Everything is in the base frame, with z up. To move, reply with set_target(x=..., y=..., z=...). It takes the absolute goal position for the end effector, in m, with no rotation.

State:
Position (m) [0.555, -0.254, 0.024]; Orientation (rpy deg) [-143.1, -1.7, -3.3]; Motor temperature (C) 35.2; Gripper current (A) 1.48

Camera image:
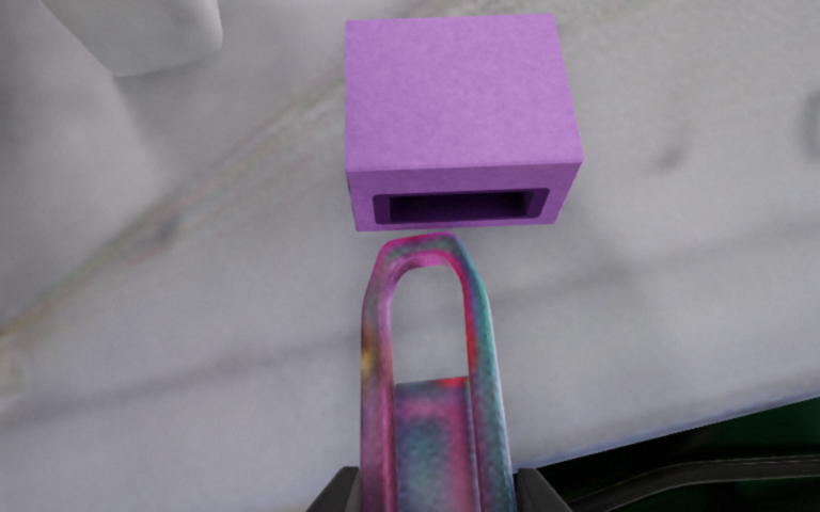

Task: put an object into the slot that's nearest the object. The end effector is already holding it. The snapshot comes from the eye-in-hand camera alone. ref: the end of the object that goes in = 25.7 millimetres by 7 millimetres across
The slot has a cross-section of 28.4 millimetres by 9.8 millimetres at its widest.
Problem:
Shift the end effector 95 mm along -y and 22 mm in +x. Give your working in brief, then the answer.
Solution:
Now at [0.555, -0.254, 0.024]
Move by [0.022, -0.095, 0.000]
x: 0.555 + 0.022 = 0.577
y: -0.254 - 0.095 = -0.349
z: 0.024 + 0.000 = 0.024
=> set_target(x=0.577, y=-0.349, z=0.024)

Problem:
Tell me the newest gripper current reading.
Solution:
1.48 A
